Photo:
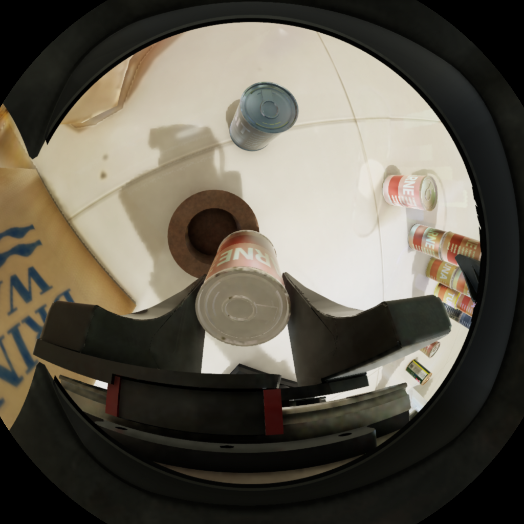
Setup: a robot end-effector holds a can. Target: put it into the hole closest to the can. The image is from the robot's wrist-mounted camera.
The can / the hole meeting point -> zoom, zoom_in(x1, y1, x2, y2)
zoom_in(130, 130, 340, 340)
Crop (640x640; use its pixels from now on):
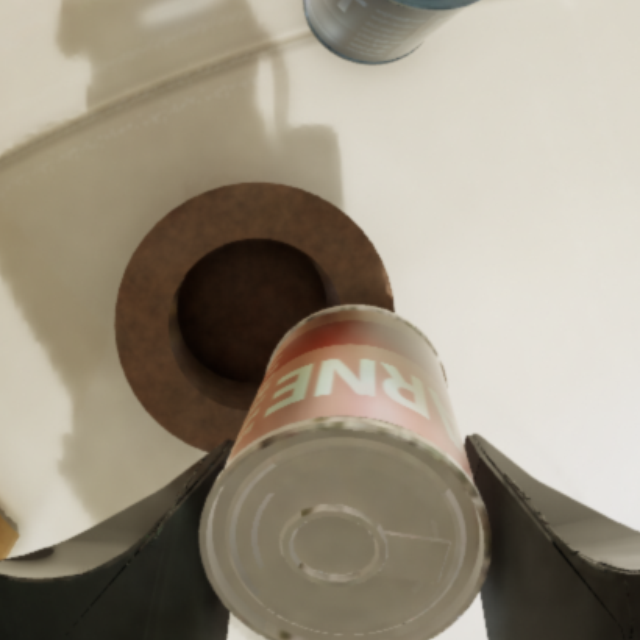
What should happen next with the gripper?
Tilt the can's rear end 12.6° right and 4.2° up in the image, pivoting on its leading end. Shift the can 26.8 mm left and 16.1 mm up in the image. Then push it straight in.
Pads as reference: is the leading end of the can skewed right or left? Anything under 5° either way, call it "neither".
neither
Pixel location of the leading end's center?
[355, 393]
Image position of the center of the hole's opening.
[256, 326]
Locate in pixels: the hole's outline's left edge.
[168, 333]
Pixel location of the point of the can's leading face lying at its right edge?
[446, 393]
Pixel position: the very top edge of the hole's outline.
[252, 238]
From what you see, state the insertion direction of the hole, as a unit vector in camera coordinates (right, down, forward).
[-0.26, -0.30, 0.92]
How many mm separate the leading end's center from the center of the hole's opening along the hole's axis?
Can't tell exactly from nearly end-on: about 18 to 39 mm. A side view would settle it.
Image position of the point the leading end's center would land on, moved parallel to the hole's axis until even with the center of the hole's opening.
[338, 369]
